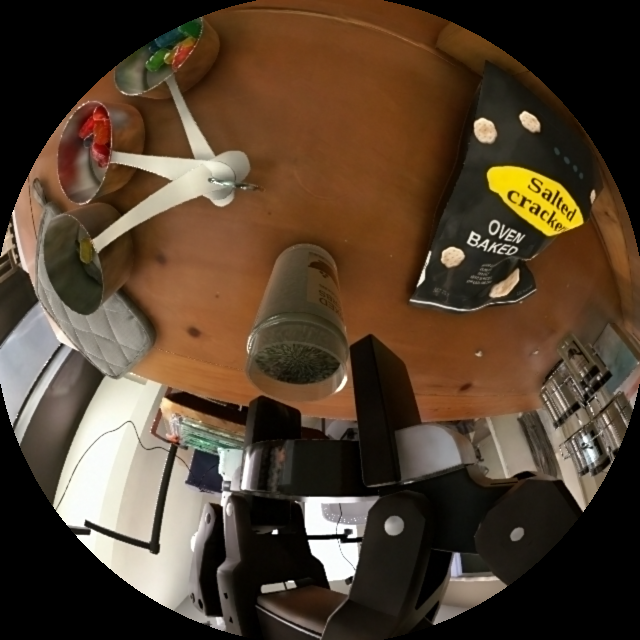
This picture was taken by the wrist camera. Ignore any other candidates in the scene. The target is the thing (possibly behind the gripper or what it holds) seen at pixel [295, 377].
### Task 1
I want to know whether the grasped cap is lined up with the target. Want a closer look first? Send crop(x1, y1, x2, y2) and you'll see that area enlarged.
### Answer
crop(190, 230, 470, 510)
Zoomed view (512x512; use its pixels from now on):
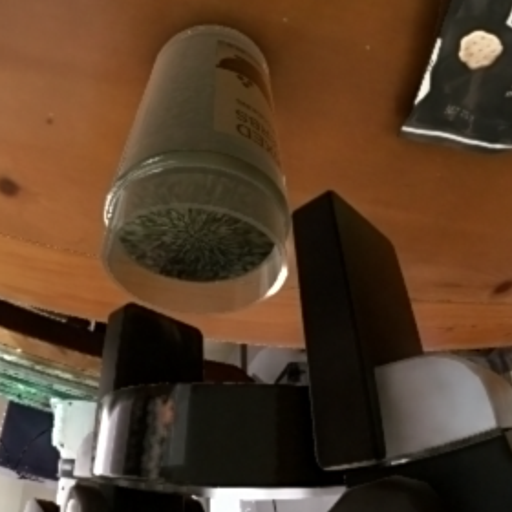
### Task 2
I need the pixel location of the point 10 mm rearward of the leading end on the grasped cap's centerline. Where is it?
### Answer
(241, 481)
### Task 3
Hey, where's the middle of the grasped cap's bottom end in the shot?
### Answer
(243, 422)
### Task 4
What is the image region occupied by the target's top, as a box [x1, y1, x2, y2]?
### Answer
[100, 204, 286, 316]
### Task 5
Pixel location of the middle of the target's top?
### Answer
(193, 270)
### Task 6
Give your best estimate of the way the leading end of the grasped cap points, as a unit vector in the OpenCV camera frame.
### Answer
[0.03, -0.67, 0.75]
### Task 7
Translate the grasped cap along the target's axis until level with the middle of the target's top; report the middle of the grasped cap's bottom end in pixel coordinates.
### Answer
(240, 258)
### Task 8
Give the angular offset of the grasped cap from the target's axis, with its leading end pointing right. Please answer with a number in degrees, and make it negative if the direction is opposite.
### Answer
+2
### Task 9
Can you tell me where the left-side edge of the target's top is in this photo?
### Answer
(101, 264)
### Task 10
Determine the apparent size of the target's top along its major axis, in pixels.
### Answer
187
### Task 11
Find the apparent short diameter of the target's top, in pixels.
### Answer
111
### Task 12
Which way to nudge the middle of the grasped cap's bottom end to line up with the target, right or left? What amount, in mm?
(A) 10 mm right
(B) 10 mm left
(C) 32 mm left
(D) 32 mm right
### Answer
B
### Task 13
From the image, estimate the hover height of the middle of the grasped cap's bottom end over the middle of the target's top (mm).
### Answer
34
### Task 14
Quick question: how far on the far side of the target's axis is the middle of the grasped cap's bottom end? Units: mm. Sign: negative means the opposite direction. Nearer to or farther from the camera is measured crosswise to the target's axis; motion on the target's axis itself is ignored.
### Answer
-4
